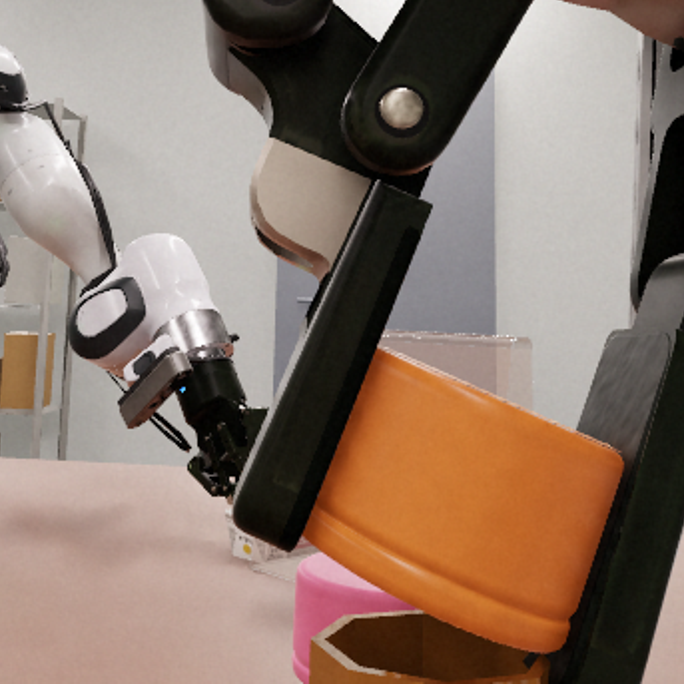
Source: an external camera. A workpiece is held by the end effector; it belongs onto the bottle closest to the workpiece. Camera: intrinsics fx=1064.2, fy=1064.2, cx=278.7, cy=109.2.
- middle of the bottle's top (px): (434, 644)
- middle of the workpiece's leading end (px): (418, 579)
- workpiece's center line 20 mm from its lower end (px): (487, 400)
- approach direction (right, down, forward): [-0.03, 0.98, -0.18]
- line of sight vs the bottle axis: 74 degrees
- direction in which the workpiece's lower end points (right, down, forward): [-0.40, 0.90, -0.16]
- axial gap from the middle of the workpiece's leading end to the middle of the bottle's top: 6.4 mm
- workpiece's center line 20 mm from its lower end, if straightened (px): (419, 385)
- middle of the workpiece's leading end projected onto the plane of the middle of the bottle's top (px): (417, 644)
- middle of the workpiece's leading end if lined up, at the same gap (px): (434, 579)
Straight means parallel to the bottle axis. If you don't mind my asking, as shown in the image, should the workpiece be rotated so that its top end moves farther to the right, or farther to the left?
Its top end should move 22° farther to the left.
